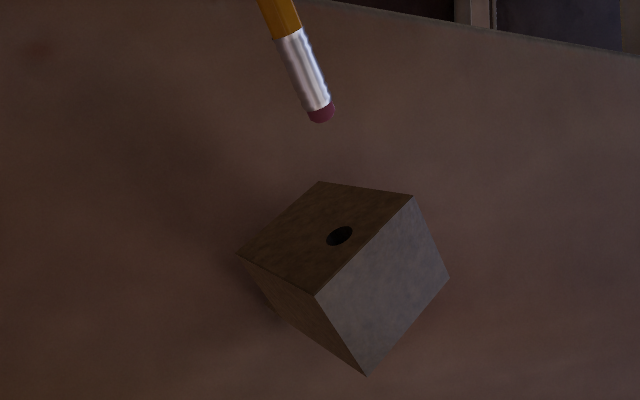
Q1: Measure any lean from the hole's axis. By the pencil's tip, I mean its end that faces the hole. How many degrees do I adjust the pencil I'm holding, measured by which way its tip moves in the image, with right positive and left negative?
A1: 3°
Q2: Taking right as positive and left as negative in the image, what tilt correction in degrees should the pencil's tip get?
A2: 3°
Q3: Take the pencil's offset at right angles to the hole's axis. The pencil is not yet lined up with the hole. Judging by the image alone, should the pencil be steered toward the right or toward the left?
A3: Toward the left
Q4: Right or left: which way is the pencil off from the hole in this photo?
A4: It's off to the right.
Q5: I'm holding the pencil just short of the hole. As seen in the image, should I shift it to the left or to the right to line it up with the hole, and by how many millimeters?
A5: To the left, 11.3 mm
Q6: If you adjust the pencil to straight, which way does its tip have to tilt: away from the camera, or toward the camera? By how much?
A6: Toward the camera, 6 degrees
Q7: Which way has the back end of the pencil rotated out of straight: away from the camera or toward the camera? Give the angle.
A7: Toward the camera, 6°
